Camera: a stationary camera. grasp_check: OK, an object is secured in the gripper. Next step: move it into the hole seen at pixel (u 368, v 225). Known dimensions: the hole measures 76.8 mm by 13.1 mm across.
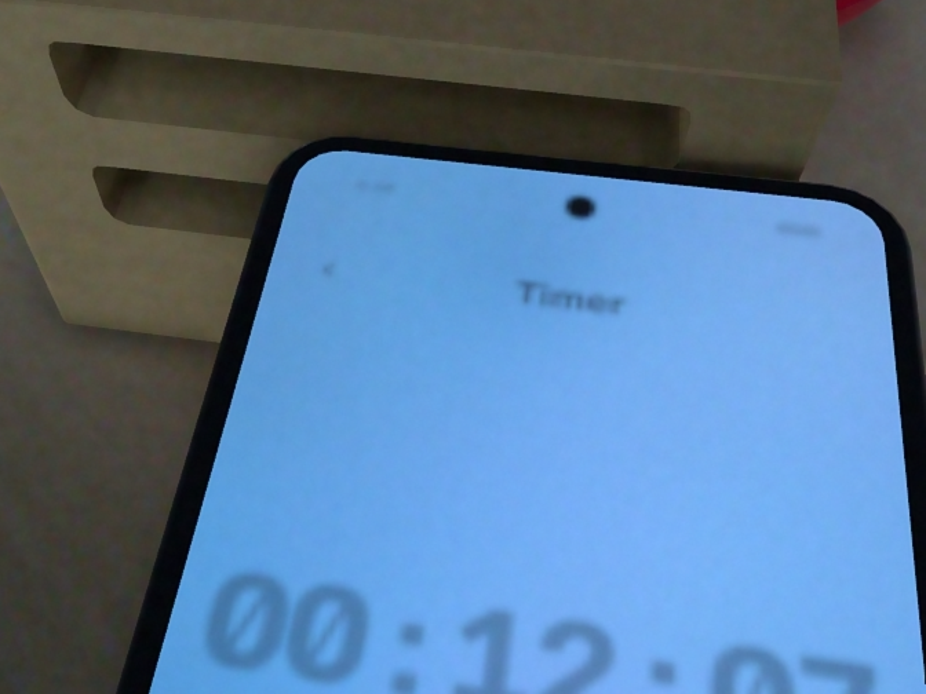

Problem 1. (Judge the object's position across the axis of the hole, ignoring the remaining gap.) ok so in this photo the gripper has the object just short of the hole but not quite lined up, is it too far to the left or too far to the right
too far to the right

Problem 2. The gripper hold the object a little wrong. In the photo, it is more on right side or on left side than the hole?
Right side

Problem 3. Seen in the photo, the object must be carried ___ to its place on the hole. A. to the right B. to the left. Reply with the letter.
B

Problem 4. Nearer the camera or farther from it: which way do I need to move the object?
Farther from it.

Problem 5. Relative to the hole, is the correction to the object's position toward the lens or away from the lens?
Away from the lens
